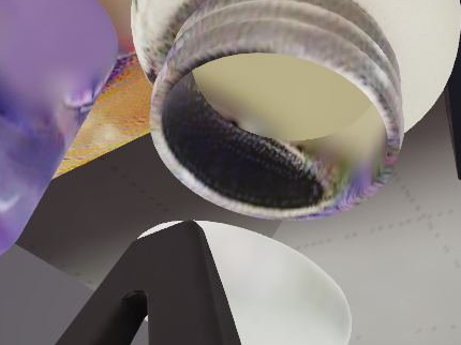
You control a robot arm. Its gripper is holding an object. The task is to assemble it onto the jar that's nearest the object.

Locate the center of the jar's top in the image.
(271, 148)
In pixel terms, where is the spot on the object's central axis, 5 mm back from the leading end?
(237, 292)
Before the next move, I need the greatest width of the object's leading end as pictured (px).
204 px
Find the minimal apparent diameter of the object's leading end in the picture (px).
79 px
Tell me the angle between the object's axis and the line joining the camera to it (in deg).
68°
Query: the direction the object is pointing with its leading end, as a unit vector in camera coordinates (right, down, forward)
[0.30, -0.76, 0.57]
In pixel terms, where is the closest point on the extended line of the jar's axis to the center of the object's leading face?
(263, 189)
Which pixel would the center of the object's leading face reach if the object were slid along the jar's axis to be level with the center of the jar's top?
(251, 234)
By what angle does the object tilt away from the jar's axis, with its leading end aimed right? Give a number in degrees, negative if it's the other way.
8
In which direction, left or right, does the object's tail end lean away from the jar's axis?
Left
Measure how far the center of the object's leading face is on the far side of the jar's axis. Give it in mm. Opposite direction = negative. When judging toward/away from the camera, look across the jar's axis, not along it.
31
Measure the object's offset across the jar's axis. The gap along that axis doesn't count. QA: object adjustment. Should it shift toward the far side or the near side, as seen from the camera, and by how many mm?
Near side, 31 mm
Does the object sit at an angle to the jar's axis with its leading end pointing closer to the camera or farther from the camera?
Closer
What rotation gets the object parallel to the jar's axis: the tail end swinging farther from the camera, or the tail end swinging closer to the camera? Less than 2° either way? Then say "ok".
Closer
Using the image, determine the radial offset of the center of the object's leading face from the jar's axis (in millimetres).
31 mm
